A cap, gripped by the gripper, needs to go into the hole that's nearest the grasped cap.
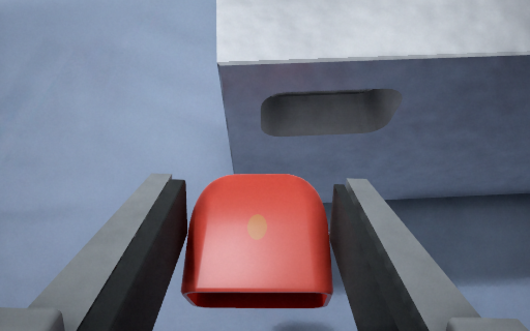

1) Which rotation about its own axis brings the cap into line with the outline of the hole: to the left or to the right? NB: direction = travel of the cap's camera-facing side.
right
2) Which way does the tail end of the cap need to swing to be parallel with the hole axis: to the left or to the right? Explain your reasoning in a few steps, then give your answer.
Leading end at [260, 182]
20 mm back along its center line: [258, 272]
If it were straight, that would be at [265, 274]
The difference has a component of 5.2 px to the left
At about 4.96 px/mm, that's 5.2 / 4.96 = 1.0 mm
Its tail end leans asin(1.0 / 20) = 3° that way, so its leading end points to the right
Final answer: right
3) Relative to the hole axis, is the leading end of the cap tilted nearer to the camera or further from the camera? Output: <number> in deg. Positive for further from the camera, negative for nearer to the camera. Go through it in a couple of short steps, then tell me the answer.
Leading end at [260, 182]
20 mm back along its center line: [258, 272]
If it were straight, that would be at [265, 274]
The difference has a component of 2.2 px nearer to the camera
At about 0.94 px/mm, that's 2.2 / 0.94 = 2.3 mm
Its tail end leans asin(2.3 / 20) = 7° that way, so its leading end points further from the camera
Final answer: 7
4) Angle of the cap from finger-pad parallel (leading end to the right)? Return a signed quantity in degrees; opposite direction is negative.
0
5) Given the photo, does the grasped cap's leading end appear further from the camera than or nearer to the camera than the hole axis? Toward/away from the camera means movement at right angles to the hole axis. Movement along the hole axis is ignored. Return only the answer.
nearer
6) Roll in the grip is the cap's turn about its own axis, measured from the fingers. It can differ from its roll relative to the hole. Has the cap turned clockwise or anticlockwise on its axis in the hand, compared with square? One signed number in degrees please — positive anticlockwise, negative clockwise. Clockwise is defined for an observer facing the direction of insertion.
4
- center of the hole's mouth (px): [328, 114]
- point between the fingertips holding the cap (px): [258, 208]
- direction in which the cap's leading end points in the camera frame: [0.01, -0.87, 0.50]
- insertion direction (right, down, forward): [-0.05, -0.92, 0.40]
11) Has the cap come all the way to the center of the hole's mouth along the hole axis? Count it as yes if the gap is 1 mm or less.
no
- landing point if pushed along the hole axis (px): [256, 113]
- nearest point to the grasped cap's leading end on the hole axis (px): [337, 182]
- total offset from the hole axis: 17.7 mm
